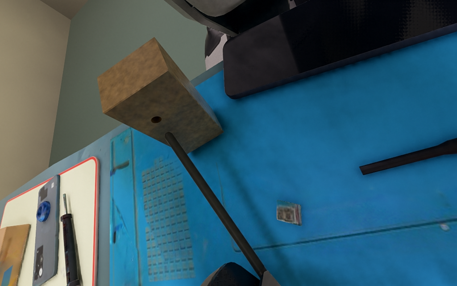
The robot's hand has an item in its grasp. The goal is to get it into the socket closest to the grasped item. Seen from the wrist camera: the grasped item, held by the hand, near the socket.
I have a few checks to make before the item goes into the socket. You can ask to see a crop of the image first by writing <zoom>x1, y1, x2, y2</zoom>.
<zoom>120, 80, 220, 180</zoom>
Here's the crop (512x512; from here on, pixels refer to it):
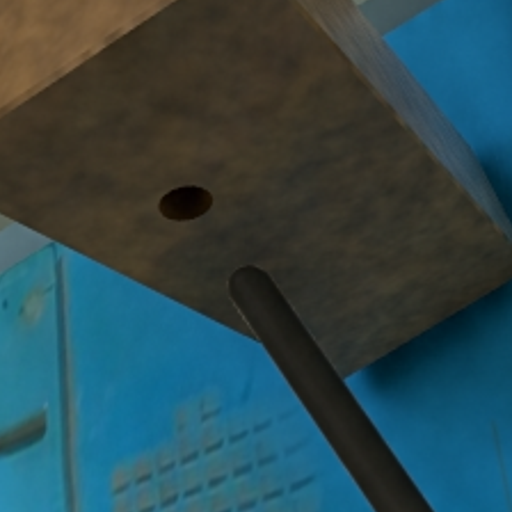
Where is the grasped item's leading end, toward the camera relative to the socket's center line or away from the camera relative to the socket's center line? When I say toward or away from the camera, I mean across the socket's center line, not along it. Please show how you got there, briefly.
Leading end at (239, 270), socket at (186, 203)
Gap along the axis ≈ 8.7 mm
Pushed straight in, it lands at (223, 223)
Its miss has a component of 28.8 px away from the camera
Scale that way ≈ 4.52 px/mm
Offset = 28.8 / 4.52 = 6.4 mm
So: away
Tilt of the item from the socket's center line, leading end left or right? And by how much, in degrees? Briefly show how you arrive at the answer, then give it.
Leading end at (239, 270)
30 mm back along its center line: (355, 439)
If it were straight, that would be at (302, 452)
The difference has a component of 56.0 px right
At about 7.86 px/mm, that's 56.0 / 7.86 = 7.1 mm
Its tail end leans asin(7.1 / 30) = 14° that way, so its leading end points left
So: 14° left
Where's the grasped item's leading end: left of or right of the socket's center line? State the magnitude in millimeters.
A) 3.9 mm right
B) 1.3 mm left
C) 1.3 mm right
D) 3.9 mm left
A
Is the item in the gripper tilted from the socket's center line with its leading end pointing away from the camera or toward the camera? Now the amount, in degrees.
9° toward
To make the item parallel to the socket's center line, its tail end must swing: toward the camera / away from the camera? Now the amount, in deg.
9° toward
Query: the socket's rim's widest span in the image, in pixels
55
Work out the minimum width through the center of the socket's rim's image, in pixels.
34
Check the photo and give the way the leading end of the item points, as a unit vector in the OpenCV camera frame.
[-0.60, -0.78, 0.21]
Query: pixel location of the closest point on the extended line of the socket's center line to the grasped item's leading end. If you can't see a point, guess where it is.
(201, 252)
